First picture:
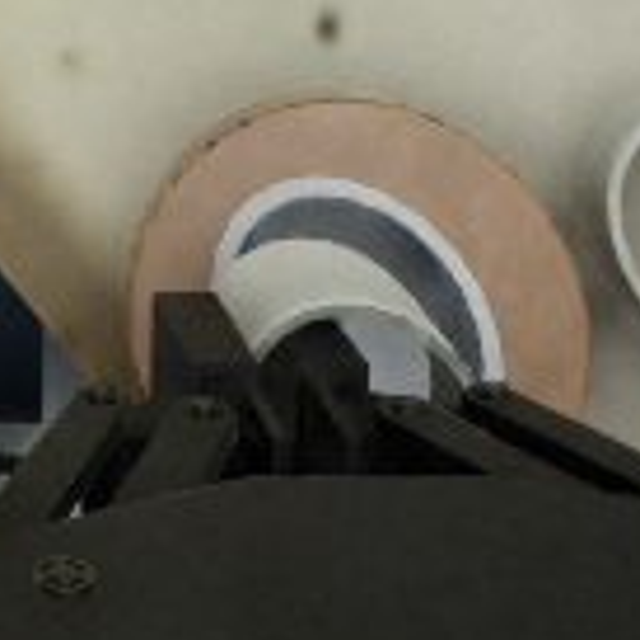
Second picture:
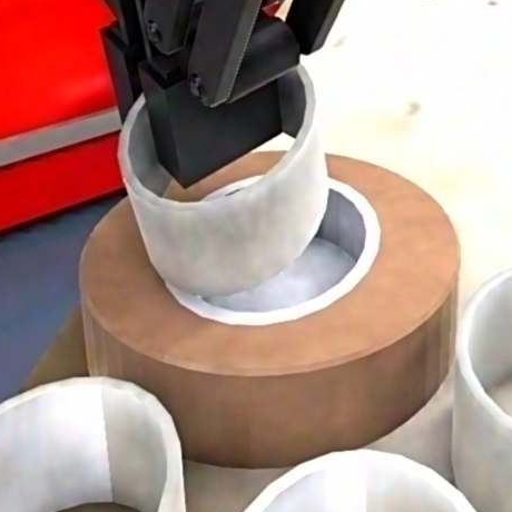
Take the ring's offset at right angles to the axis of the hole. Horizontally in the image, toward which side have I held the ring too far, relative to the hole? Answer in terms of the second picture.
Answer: The left.
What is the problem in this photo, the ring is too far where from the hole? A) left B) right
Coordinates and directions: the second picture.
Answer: A
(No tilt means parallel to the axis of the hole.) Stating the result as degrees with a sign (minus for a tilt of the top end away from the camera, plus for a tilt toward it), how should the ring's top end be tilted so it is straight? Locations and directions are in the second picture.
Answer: -16°
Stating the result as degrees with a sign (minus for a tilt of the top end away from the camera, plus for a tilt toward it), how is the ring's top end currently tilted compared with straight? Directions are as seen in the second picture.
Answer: +16°
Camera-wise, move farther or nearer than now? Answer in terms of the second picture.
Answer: Nearer
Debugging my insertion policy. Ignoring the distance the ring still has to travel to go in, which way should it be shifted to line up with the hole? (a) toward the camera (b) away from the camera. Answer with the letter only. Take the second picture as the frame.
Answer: a
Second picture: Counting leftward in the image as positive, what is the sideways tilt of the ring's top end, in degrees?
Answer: 7°
